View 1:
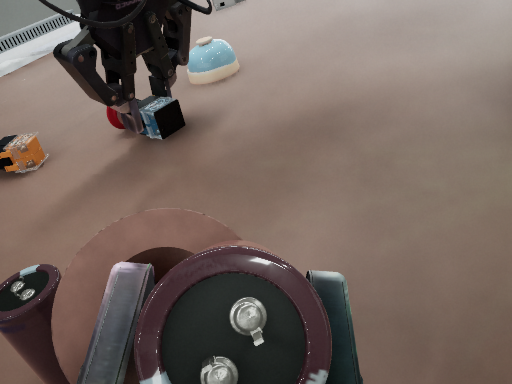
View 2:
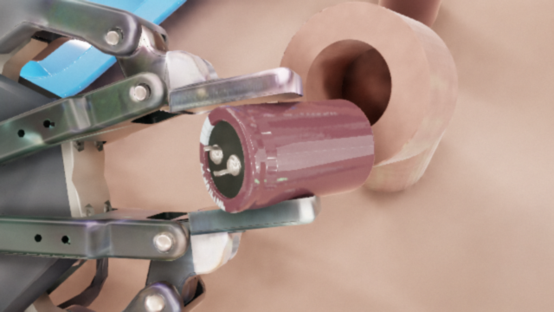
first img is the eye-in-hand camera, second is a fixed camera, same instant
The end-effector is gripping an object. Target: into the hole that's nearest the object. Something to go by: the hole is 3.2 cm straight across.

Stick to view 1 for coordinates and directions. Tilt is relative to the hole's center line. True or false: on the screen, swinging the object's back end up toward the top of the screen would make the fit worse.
False
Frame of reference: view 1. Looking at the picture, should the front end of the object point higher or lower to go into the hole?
lower
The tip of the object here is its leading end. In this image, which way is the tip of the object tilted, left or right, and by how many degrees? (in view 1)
Right, 2 degrees
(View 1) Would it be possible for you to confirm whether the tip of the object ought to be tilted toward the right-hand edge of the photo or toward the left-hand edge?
It ought to be tilted toward the left-hand edge.
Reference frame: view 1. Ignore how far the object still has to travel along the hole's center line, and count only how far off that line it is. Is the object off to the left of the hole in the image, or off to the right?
It's off to the right.
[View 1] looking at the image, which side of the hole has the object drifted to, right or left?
right
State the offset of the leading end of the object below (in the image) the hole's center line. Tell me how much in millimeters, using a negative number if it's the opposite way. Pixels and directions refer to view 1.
+1.0
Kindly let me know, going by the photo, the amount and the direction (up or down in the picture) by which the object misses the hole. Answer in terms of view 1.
Down, 1.0 mm
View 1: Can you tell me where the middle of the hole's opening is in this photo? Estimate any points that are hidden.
(162, 303)
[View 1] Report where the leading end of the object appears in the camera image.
(236, 300)
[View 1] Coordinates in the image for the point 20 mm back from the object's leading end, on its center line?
(235, 315)
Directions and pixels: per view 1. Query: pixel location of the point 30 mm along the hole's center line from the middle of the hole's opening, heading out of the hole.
(146, 268)
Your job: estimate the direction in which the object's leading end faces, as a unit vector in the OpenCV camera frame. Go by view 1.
[-0.03, 0.08, 1.00]
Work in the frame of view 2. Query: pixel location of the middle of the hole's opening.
(346, 87)
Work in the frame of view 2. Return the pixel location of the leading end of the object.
(343, 145)
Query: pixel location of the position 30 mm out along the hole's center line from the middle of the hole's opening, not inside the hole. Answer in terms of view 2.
(303, 84)
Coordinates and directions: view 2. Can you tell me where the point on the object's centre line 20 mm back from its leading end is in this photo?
(294, 151)
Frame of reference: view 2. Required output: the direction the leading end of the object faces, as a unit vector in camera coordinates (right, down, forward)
[0.82, -0.10, 0.57]
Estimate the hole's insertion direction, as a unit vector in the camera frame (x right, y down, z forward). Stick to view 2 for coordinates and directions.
[0.53, -0.08, 0.84]
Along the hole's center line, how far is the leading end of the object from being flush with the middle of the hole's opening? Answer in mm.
8.5 mm
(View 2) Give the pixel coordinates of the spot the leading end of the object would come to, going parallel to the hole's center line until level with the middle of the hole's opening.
(354, 144)
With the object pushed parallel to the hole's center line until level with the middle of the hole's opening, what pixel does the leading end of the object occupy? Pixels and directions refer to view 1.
(235, 308)
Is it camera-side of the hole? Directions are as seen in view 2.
Yes.
